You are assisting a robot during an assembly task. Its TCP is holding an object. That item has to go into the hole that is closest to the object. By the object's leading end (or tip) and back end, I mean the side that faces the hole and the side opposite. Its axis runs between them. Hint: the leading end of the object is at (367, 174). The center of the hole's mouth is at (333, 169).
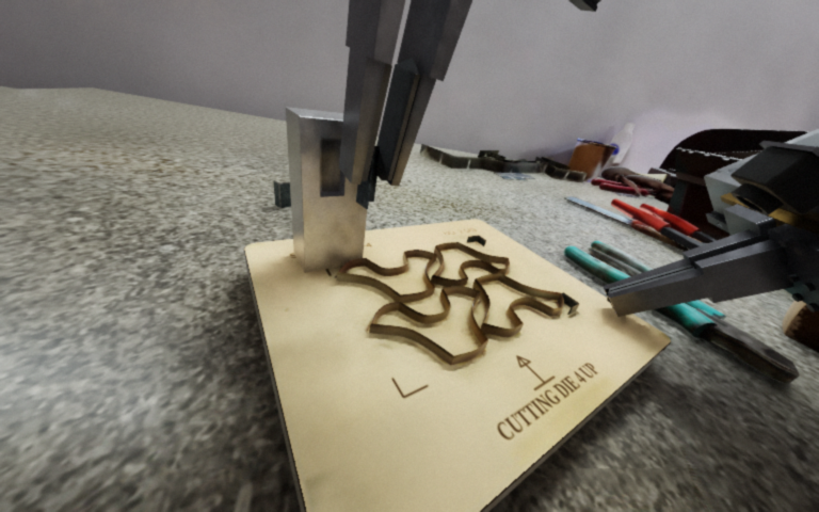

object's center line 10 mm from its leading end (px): (377, 179)
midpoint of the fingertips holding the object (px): (369, 175)
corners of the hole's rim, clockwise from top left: (320, 137), (346, 139), (344, 195), (320, 197)
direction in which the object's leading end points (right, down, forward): [-0.55, -0.44, 0.71]
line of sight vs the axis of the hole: 26°
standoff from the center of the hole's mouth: 20.5 mm
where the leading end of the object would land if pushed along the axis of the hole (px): (349, 161)

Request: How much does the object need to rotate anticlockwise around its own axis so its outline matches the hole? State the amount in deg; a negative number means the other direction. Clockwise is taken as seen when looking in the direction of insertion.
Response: 5

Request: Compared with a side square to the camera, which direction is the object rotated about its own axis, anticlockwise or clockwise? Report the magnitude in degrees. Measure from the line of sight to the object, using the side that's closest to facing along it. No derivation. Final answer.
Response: anticlockwise, 20°

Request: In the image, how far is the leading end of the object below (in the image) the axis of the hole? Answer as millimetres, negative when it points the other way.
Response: -2.2

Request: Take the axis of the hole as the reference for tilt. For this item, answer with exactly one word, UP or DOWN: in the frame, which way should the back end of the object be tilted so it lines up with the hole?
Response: DOWN

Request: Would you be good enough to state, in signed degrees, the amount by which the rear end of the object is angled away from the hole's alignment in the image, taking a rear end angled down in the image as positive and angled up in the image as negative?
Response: -5°
